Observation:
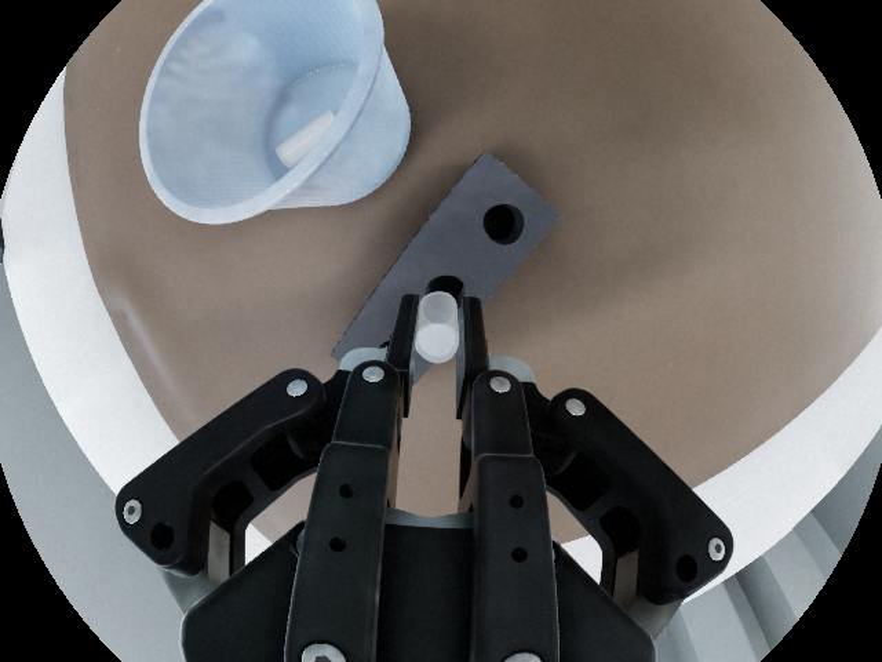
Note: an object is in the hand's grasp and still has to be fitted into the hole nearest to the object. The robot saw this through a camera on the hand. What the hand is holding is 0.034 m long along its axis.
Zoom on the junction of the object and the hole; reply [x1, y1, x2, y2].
[360, 230, 500, 370]
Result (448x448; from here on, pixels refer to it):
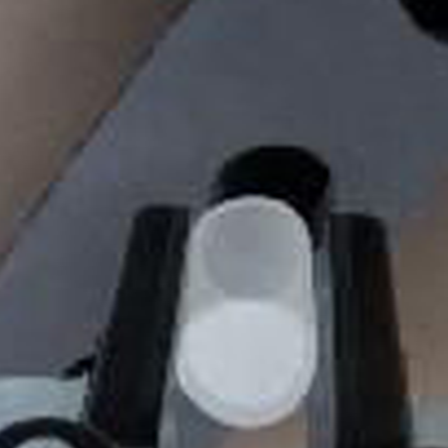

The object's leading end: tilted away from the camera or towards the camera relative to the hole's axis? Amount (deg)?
0 degrees

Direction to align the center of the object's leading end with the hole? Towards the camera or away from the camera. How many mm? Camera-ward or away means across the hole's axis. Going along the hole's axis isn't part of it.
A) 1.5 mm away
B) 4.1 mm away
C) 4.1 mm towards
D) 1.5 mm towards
C

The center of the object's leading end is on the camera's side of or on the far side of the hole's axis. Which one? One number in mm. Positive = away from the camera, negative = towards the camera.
4.1

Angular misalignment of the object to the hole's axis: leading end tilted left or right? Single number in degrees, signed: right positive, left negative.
-1

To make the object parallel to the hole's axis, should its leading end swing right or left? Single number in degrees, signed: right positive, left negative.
1

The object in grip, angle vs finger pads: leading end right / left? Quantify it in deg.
0 degrees

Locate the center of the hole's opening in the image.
(274, 205)

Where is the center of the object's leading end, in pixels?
(250, 253)

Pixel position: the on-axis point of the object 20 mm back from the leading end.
(247, 309)

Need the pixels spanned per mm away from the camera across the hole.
7.0

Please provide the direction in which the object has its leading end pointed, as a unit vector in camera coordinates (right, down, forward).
[0.01, -0.38, 0.93]

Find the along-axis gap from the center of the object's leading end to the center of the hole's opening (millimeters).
9.7

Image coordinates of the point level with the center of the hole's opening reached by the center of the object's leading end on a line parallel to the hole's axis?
(253, 232)

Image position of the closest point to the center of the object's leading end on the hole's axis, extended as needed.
(273, 225)

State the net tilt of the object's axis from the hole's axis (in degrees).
1
